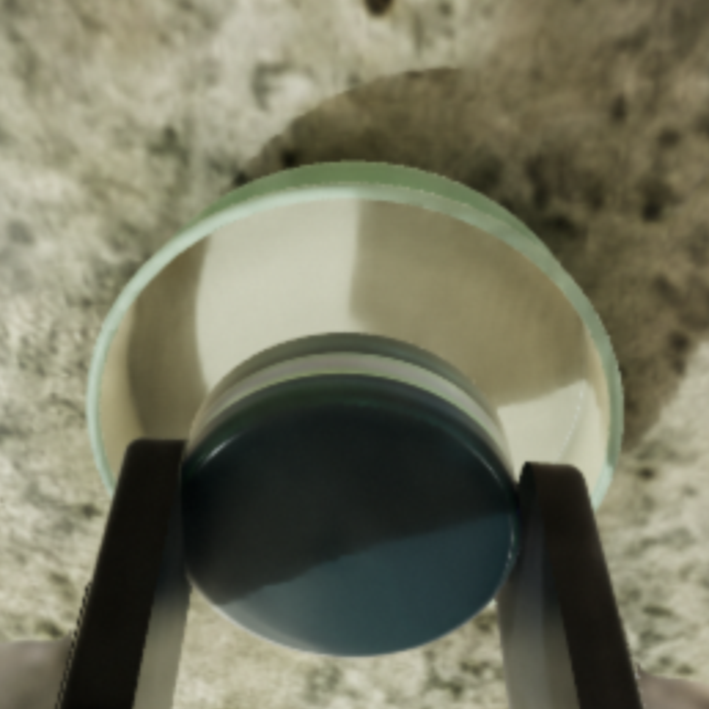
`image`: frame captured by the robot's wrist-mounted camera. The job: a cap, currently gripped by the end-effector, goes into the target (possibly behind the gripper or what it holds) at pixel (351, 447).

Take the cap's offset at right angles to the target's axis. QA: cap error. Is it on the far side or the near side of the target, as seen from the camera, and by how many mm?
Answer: Near side, 3.5 mm
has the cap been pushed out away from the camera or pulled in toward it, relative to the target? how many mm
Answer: pulled in toward the camera, 3.5 mm
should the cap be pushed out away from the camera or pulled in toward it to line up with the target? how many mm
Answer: pushed out away from the camera, 3.5 mm
